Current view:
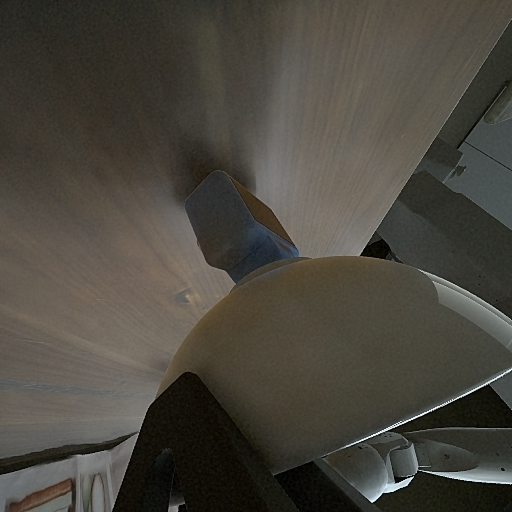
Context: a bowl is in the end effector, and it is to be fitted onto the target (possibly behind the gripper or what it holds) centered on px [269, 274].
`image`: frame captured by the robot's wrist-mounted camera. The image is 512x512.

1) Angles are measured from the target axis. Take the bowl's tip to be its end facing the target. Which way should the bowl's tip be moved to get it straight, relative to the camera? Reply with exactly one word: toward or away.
toward
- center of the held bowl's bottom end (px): [275, 287]
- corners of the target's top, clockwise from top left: [239, 287], [280, 253], [297, 262], [259, 291]
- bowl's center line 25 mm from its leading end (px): [293, 330]
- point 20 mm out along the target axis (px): [286, 304]
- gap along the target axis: 0.83 cm
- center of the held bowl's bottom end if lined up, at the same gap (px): [275, 286]
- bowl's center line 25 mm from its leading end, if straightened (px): [298, 328]
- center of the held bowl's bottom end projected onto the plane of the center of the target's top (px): [268, 276]
